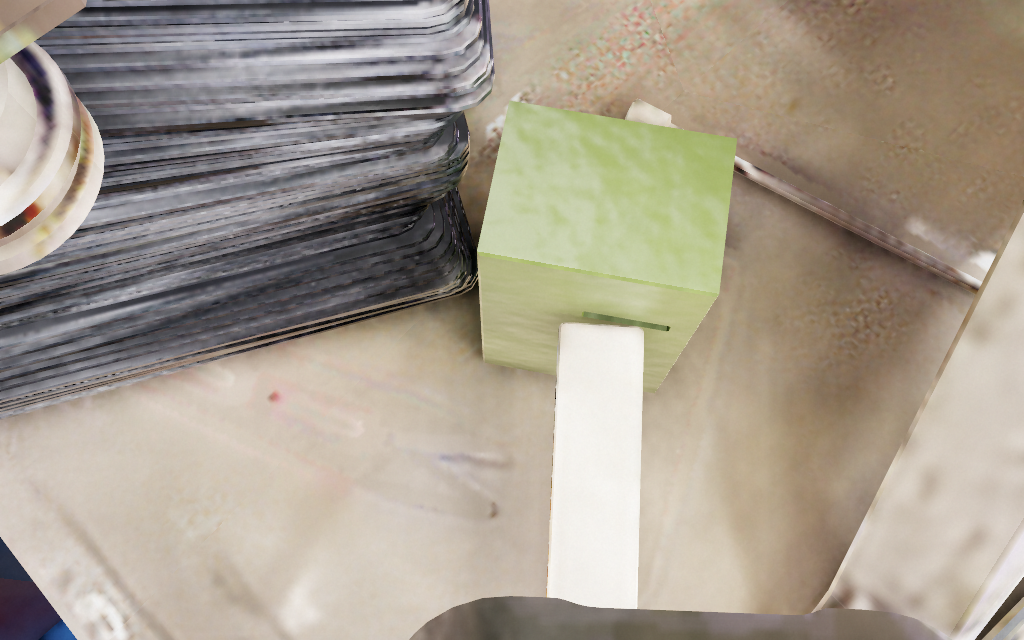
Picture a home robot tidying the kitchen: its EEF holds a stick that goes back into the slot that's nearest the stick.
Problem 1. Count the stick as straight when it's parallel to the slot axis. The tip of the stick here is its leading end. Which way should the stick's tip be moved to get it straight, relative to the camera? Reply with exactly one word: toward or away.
away

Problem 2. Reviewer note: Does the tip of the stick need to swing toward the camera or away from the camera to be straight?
The tip needs to swing 8° away from the camera.

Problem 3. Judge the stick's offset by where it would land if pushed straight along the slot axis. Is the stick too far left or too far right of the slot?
left

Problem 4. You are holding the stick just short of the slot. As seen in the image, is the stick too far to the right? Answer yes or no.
No

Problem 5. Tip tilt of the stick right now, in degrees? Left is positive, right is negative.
+7°

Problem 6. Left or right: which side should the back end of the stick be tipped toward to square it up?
Left

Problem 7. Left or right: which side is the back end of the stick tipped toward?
Right
